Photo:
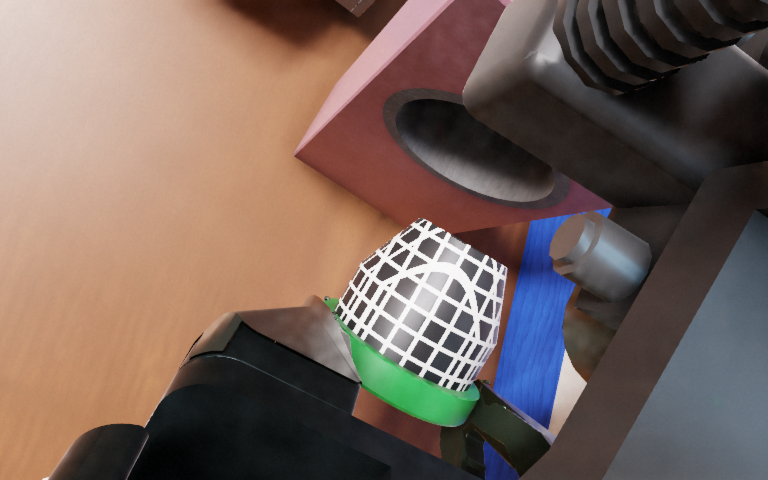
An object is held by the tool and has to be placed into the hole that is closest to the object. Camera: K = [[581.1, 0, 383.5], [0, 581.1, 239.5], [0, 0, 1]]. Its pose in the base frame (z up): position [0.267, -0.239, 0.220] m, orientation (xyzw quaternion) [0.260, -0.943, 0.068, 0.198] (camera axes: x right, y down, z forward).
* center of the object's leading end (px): (463, 242)
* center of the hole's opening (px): (471, 154)
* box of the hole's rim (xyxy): [395, 98, 554, 201]
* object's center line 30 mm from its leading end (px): (402, 345)
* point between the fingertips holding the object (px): (381, 361)
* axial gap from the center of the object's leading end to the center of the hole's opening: 22 mm
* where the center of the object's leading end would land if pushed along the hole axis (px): (501, 168)
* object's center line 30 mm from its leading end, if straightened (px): (408, 351)

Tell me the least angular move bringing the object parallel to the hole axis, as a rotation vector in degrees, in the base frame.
[17, 0, -4]

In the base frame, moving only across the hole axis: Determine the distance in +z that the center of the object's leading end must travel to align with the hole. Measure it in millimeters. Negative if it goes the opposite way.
-4

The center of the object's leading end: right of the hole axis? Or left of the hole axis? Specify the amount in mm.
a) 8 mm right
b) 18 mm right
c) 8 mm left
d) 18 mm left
a

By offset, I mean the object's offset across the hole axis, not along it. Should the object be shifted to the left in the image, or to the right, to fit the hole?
It should be shifted to the left.

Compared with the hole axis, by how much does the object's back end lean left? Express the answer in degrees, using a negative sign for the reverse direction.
4

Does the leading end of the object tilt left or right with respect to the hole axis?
right

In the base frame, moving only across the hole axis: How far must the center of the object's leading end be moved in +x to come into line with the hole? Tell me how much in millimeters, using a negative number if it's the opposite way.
7

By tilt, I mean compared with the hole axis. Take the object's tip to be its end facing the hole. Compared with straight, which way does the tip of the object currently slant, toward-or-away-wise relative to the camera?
Toward the camera
